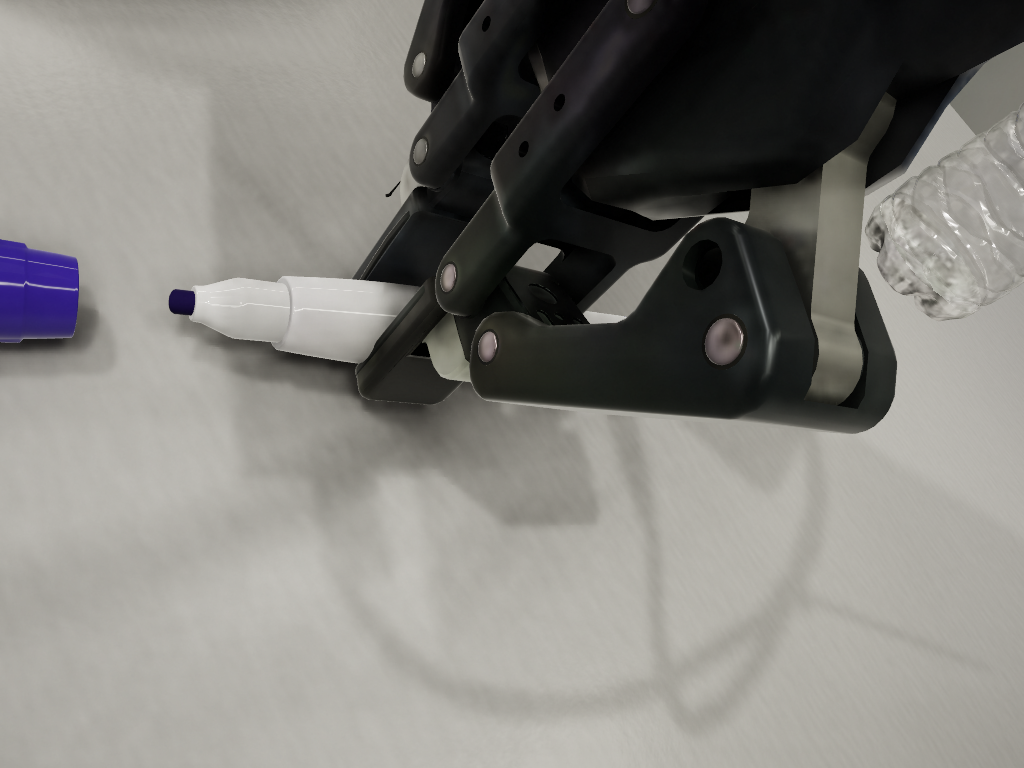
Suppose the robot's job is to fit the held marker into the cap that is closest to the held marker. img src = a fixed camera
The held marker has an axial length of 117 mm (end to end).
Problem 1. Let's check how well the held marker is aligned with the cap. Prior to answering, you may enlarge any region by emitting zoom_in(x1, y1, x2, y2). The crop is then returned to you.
zoom_in(30, 130, 330, 430)
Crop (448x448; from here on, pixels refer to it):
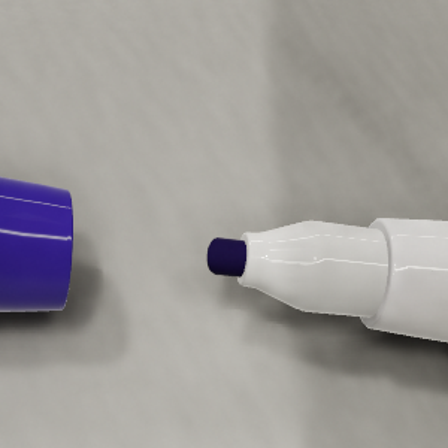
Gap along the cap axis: 15.0 mm
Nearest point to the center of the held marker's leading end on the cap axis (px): [198, 261]
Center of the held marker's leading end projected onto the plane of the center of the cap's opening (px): [69, 242]

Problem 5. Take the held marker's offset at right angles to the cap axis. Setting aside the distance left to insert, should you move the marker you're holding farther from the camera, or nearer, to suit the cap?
Farther

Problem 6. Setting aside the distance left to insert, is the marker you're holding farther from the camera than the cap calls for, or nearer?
Nearer
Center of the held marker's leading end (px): [204, 254]
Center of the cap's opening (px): [65, 250]
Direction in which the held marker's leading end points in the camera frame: [-0.82, -0.06, -0.57]
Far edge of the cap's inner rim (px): [59, 249]
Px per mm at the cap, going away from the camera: 1.0

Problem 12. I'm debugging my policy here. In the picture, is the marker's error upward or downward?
Upward

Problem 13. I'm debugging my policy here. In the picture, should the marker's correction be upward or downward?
Downward
